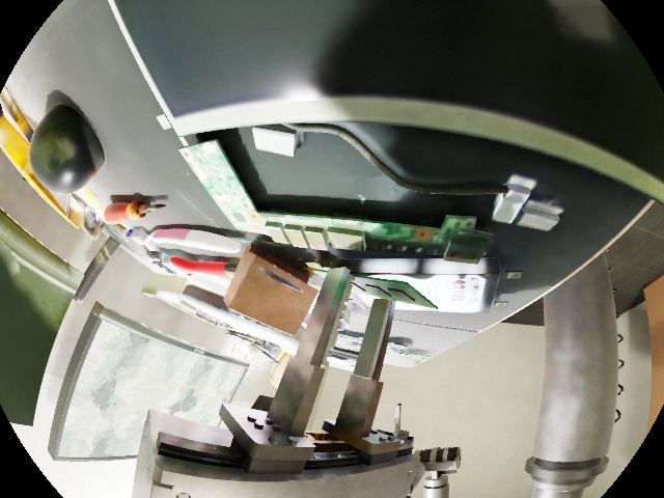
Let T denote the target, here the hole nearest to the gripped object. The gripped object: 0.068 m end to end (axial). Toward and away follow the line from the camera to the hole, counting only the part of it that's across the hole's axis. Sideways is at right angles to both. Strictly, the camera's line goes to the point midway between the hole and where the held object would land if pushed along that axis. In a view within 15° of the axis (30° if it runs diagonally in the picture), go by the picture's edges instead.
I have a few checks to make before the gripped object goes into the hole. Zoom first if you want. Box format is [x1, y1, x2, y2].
[210, 110, 480, 380]
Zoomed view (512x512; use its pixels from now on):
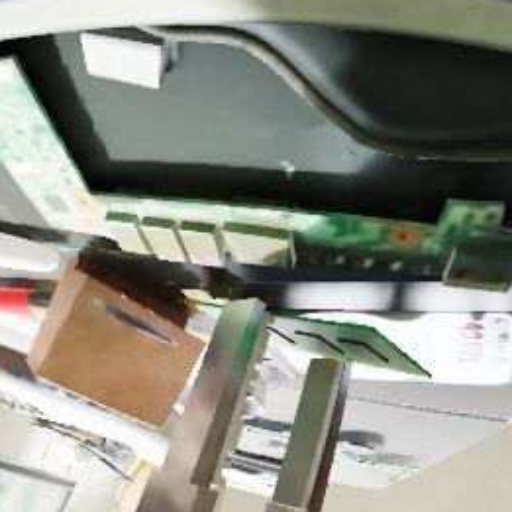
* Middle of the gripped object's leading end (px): (224, 322)
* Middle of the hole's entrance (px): (137, 323)
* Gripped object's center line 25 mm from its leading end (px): (276, 332)
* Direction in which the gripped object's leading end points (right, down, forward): [-0.60, -0.02, 0.80]
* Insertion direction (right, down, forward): [-0.54, -0.09, 0.83]
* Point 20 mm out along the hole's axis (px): (161, 336)
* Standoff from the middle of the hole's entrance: 26.8 mm
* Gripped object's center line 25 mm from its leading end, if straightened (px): (272, 339)
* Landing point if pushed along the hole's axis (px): (186, 308)
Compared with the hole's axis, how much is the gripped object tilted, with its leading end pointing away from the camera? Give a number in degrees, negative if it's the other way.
-2
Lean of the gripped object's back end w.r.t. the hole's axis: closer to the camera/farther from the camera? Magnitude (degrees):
2° farther
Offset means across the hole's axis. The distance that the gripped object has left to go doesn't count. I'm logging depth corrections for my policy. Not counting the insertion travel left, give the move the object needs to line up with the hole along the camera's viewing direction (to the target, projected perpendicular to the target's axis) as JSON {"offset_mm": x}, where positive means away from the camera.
{"offset_mm": -15.5}
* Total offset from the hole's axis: 19.7 mm
